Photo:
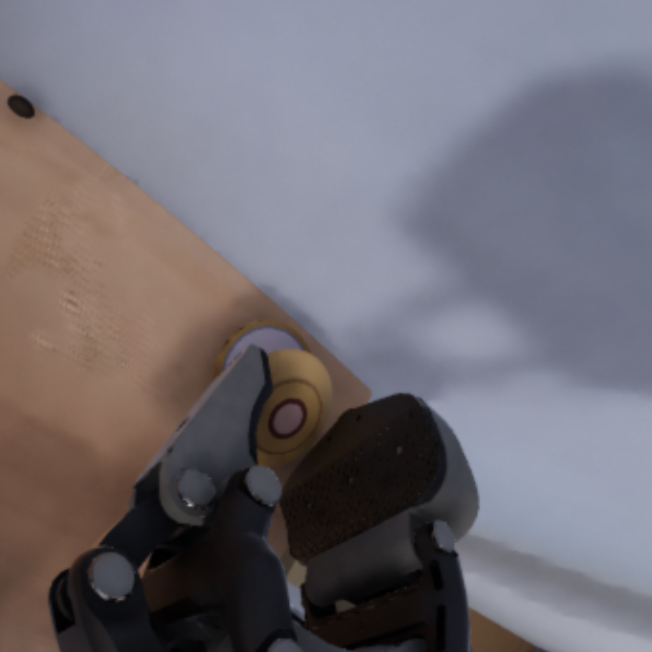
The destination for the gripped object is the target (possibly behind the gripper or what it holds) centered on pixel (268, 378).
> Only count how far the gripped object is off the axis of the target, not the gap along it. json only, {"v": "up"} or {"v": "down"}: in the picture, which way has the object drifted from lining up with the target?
{"v": "down"}
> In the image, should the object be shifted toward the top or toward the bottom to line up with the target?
Toward the top
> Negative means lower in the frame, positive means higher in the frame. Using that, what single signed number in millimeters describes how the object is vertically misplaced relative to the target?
-9 mm
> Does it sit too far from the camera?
No.
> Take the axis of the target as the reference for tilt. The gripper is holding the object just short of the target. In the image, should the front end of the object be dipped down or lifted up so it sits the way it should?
down
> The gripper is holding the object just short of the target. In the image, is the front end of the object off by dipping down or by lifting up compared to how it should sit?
up
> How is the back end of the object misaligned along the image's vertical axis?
Tilted down
